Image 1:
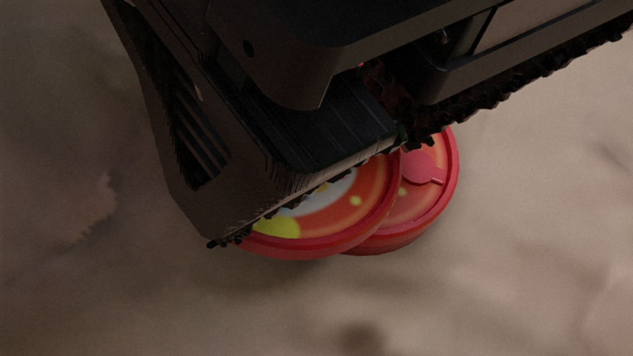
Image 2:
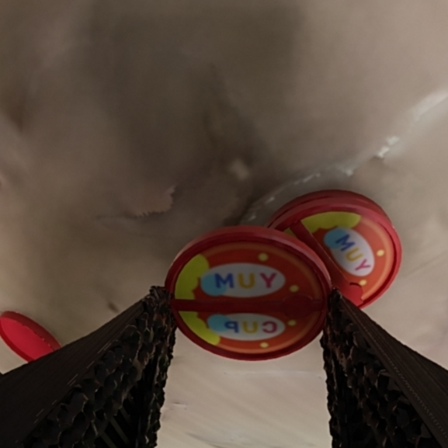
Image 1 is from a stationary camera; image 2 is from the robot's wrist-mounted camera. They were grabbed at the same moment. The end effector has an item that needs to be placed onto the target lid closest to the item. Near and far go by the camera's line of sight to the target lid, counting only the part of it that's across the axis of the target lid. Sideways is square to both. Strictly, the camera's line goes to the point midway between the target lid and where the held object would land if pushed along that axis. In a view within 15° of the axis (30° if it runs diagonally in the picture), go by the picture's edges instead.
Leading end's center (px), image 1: (284, 160)
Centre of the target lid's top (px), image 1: (359, 143)
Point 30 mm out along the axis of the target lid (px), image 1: (398, 68)
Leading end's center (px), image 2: (248, 298)
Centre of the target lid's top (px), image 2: (330, 270)
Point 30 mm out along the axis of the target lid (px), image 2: (344, 341)
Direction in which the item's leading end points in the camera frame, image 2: [0.05, -0.36, 0.93]
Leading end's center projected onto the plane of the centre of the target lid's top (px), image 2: (251, 270)
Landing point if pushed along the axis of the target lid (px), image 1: (270, 191)
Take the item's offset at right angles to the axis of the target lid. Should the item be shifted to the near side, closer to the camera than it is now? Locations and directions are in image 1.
No
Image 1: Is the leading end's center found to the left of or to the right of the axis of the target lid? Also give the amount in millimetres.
Left, 13 mm
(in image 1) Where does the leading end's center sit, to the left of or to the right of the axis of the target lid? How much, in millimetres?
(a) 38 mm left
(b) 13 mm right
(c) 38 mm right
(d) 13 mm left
d
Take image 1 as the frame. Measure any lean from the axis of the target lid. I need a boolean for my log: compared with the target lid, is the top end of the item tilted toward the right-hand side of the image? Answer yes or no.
no
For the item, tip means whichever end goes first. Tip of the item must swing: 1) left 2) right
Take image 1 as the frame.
1
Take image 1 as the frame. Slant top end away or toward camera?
toward
